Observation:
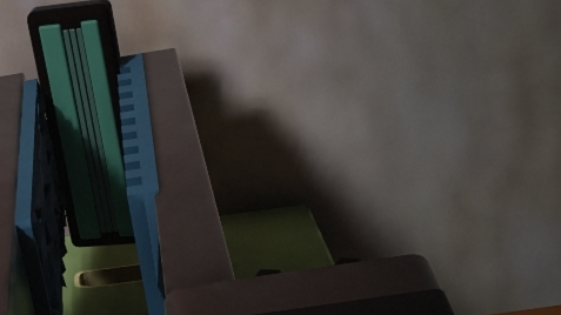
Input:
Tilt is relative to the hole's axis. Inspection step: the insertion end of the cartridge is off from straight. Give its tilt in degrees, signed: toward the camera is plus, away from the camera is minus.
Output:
-4°
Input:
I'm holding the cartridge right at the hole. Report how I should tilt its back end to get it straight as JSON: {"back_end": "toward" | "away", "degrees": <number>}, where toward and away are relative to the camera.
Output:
{"back_end": "away", "degrees": 4}
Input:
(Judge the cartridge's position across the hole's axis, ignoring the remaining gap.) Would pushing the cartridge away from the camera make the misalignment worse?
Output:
No
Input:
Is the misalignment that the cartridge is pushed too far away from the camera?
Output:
No
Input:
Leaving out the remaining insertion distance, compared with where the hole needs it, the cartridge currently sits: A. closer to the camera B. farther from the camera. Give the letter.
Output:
A
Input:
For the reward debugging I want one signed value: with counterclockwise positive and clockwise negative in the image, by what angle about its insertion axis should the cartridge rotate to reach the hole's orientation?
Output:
11°
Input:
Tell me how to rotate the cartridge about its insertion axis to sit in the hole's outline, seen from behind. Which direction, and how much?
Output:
Counterclockwise, 11 degrees
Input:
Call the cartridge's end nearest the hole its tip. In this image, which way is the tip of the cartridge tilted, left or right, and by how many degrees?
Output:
Right, 2 degrees
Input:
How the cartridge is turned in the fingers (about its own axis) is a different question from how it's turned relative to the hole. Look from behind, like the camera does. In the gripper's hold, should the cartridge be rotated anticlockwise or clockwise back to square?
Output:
It should be rotated anticlockwise by 10 degrees.
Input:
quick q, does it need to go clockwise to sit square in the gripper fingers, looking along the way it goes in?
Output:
no
